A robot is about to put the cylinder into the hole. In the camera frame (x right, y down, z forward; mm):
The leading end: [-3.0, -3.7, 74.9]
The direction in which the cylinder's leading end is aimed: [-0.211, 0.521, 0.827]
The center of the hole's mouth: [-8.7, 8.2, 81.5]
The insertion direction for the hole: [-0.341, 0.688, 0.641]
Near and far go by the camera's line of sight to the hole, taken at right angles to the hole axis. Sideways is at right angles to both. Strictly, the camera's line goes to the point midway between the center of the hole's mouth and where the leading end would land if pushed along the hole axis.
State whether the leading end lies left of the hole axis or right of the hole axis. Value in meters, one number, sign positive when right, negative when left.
0.0001
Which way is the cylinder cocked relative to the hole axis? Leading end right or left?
right
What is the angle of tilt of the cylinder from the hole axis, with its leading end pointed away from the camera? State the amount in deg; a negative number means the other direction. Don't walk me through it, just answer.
16
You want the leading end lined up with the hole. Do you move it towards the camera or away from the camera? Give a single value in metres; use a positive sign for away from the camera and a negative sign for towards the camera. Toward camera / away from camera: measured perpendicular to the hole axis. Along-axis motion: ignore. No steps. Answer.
-0.0034
